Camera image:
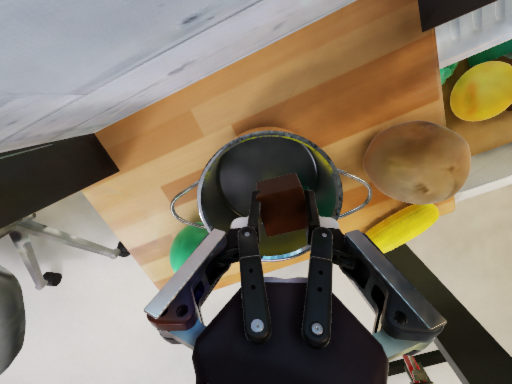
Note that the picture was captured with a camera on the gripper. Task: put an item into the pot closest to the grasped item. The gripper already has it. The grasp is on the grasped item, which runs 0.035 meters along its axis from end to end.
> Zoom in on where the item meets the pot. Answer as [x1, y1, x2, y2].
[170, 40, 450, 320]
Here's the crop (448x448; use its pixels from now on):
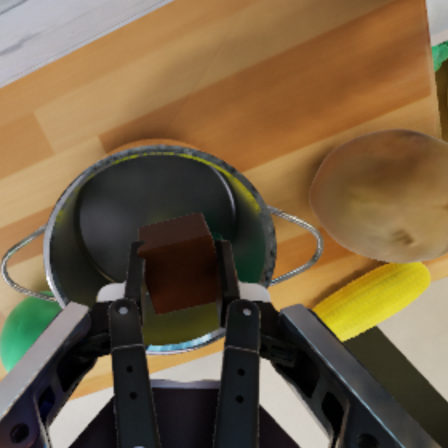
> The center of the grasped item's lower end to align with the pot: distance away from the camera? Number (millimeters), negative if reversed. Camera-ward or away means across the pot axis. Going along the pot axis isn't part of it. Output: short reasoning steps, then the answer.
Leading end at [176, 247], pot at [159, 263]
Gap along the axis ≈ 0.7 mm
Pushed straight in, it lands at [176, 247]
Its miss has a component of 13.7 px towards the camera
Scale that way ≈ 1.63 px/mm
Offset = 13.7 / 1.63 = 8.4 mm
So: 8.4
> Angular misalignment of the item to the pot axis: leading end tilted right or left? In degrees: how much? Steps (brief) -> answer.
Leading end at [176, 247]
30 mm back along its center line: [181, 273]
If it were straight, that would be at [181, 273]
The difference has a component of 0.1 px right
At about 2.12 px/mm, that's 0.1 / 2.12 = 0.0 mm
Its rear end leans asin(0.0 / 30) = 0° that way
So: 0 deg
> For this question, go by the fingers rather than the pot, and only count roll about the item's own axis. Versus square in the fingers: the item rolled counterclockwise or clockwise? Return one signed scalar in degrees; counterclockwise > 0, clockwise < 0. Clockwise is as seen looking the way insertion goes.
13
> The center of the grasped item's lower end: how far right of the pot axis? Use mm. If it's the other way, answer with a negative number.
10.6
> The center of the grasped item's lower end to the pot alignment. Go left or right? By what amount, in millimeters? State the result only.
left, 10.6 mm
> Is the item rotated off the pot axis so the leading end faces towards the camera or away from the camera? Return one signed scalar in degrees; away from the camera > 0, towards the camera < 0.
1
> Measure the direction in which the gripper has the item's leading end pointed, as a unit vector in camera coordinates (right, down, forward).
[0.01, -0.40, 0.92]
